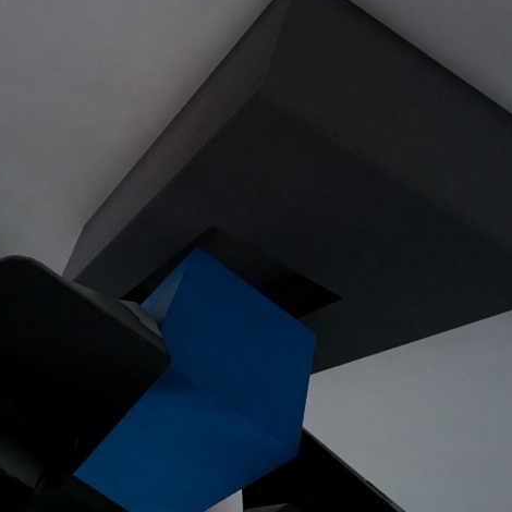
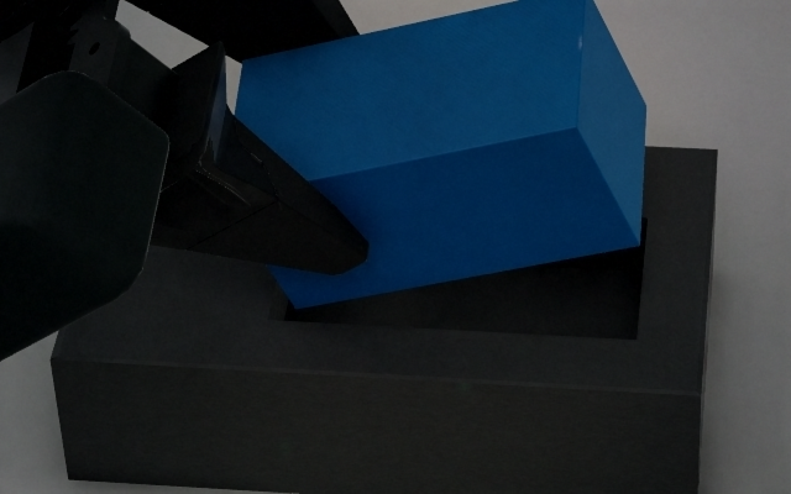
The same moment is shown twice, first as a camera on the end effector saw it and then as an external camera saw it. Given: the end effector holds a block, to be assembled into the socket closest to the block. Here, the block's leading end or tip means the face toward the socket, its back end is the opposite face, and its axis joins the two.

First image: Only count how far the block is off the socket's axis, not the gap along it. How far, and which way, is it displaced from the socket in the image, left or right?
3.3 mm left

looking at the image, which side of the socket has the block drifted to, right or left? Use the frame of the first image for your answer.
left

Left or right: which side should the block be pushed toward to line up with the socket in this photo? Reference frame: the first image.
right

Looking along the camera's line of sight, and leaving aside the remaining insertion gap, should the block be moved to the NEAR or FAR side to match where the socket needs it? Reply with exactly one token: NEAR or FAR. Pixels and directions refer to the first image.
NEAR

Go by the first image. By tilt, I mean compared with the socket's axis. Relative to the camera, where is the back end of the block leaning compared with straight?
Toward the camera

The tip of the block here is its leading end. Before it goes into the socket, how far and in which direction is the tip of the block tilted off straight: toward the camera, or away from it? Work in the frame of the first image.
22° away from the camera

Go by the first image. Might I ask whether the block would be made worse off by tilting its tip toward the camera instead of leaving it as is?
No
